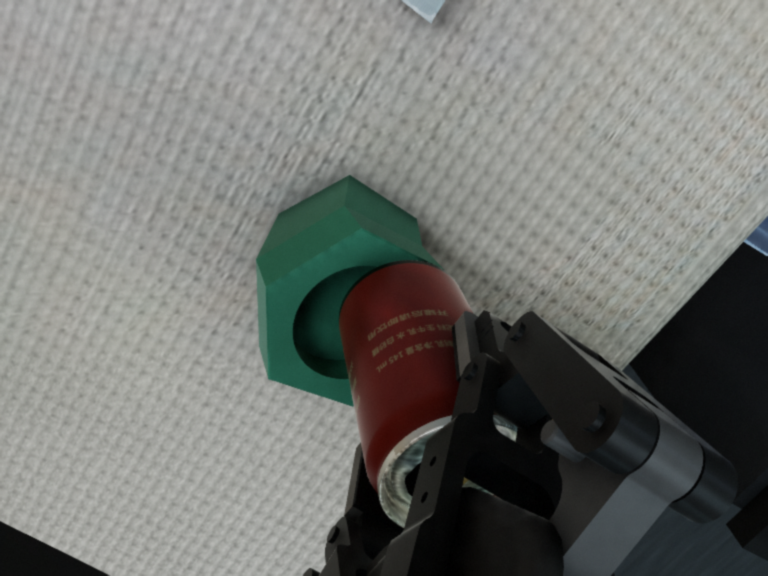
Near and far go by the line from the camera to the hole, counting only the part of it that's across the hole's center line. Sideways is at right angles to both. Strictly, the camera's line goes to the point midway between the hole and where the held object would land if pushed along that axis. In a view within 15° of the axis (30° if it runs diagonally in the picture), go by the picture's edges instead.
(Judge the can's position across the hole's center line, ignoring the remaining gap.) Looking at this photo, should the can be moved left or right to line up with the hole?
It should be moved left.

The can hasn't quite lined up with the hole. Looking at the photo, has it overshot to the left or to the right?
It has overshot to the right.

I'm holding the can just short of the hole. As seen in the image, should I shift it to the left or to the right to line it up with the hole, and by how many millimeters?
To the left, 17.6 mm

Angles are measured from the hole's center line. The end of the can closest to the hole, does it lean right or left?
It leans right.

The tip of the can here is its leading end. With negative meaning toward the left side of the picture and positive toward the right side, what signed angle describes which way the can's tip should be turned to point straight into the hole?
-9°
